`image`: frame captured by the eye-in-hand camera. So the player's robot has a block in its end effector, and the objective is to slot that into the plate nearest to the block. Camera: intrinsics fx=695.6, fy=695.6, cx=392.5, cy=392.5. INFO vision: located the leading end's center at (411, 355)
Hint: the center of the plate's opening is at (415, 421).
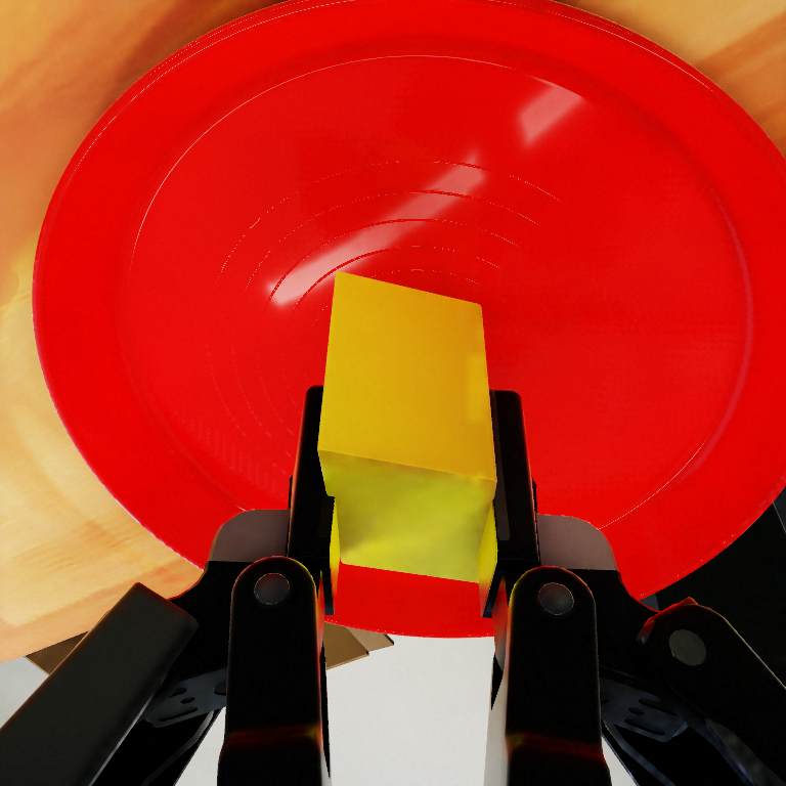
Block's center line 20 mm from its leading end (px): (411, 434)
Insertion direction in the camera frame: [0.09, -0.62, 0.78]
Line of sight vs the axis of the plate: 41 degrees
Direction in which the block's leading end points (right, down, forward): [0.02, -0.78, 0.63]
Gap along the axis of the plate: 8.8 mm
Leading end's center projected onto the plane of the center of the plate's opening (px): (414, 332)

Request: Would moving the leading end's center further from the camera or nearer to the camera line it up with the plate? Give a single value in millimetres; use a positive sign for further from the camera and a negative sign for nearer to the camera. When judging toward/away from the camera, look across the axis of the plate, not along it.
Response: 25.3

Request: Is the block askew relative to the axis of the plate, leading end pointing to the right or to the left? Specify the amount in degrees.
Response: 5 degrees left

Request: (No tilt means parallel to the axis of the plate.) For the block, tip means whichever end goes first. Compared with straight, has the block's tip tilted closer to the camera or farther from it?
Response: Closer to the camera.

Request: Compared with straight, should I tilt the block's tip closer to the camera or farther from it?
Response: Farther from the camera.
